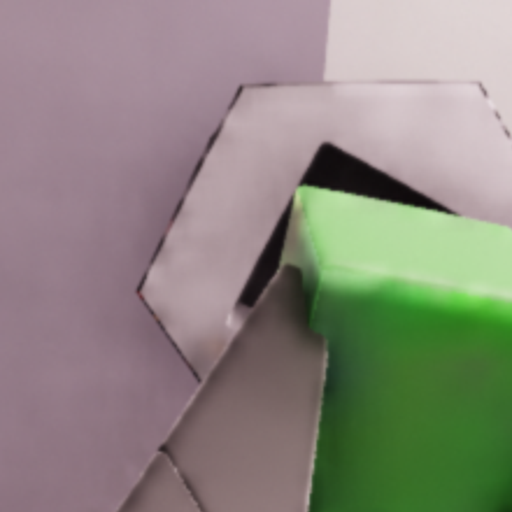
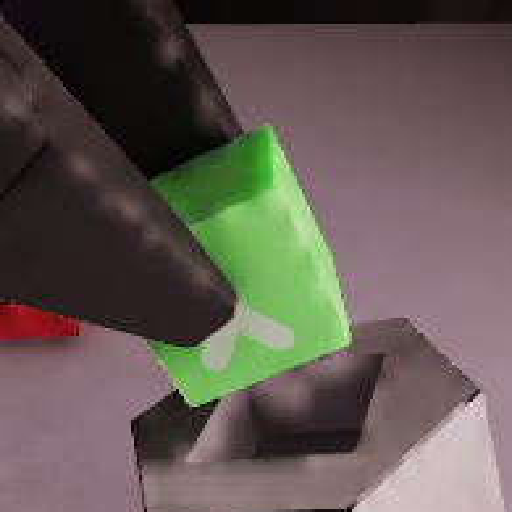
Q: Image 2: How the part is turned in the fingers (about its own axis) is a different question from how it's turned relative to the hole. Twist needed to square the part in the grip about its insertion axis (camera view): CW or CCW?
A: CW

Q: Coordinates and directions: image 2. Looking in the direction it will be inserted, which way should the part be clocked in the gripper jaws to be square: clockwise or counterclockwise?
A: Clockwise

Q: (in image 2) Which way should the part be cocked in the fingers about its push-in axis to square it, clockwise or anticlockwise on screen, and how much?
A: clockwise, 13°

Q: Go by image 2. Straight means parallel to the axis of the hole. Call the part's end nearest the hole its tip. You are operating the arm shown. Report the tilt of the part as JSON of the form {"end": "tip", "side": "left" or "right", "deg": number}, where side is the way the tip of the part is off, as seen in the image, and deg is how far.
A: {"end": "tip", "side": "right", "deg": 9}

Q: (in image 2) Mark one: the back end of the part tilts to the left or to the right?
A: left

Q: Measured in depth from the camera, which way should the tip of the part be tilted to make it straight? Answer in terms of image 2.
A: Toward the camera

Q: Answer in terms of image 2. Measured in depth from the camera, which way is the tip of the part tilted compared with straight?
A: Away from the camera

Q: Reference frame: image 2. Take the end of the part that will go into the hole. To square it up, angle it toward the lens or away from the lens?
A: Toward the lens

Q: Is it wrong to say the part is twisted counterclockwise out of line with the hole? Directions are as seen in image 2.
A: No
